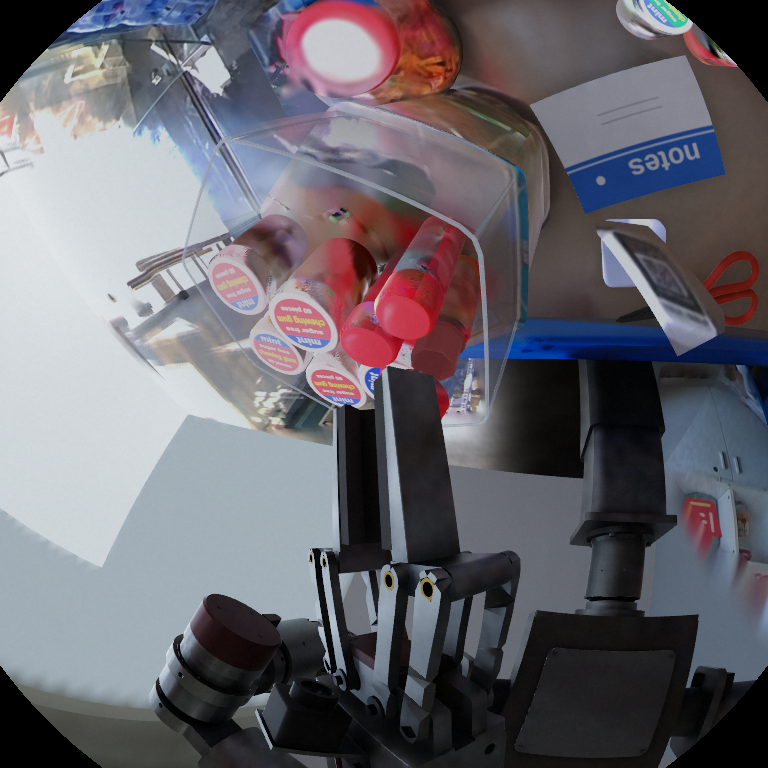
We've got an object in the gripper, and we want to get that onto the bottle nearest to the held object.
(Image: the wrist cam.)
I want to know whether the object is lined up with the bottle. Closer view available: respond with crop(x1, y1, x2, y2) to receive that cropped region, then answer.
crop(370, 340, 480, 450)
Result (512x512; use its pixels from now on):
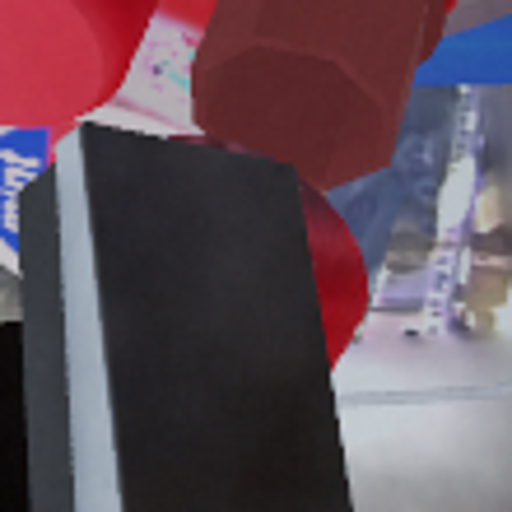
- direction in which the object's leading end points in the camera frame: [0.50, -0.61, 0.61]
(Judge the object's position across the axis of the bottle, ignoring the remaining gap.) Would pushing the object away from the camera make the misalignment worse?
Yes
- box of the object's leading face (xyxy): [108, 132, 369, 357]
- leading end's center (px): (235,250)
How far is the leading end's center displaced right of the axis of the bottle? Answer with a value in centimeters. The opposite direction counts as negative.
-0.09
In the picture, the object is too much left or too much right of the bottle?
Too much left
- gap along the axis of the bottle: 1.71 cm
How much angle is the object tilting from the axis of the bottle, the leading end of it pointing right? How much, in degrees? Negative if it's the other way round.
11
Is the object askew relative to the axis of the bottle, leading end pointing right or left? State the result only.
right
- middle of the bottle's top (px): (291,116)
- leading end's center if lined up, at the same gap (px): (248,241)
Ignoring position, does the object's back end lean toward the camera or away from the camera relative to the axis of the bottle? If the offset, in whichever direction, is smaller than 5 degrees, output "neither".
toward
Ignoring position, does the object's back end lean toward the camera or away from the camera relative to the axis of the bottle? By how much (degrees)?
7 degrees toward
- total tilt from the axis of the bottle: 13 degrees
